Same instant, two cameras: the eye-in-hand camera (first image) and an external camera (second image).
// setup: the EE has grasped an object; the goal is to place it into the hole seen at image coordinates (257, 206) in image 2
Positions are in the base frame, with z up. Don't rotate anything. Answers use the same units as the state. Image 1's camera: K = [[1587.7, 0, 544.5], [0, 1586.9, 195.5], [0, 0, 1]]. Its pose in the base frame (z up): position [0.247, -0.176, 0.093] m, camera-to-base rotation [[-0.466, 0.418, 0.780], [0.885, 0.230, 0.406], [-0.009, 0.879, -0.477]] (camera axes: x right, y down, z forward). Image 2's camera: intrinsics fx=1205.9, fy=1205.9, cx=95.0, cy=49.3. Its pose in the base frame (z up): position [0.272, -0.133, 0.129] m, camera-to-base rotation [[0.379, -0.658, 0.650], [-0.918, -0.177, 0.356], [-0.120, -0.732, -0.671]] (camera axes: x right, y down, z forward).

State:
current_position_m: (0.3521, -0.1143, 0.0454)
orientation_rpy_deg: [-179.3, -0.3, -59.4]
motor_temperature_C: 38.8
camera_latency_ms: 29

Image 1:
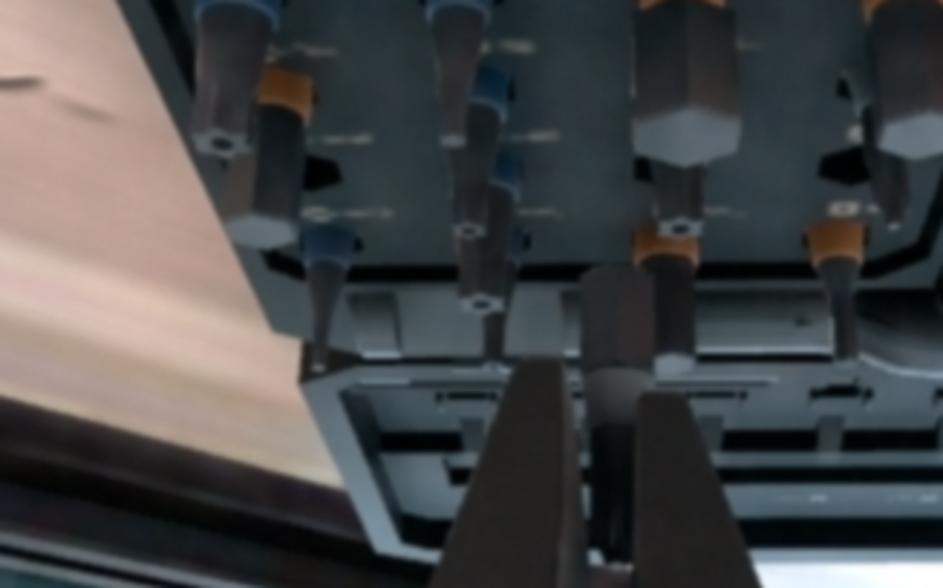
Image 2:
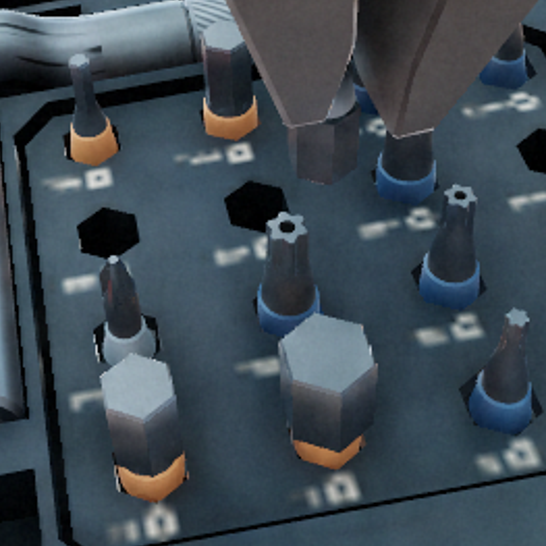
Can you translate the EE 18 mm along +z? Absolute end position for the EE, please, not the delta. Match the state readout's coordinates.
(0.3521, -0.1143, 0.0634)
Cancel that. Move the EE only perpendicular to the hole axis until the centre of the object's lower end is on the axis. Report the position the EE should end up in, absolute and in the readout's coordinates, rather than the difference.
(0.3573, -0.1053, 0.0454)
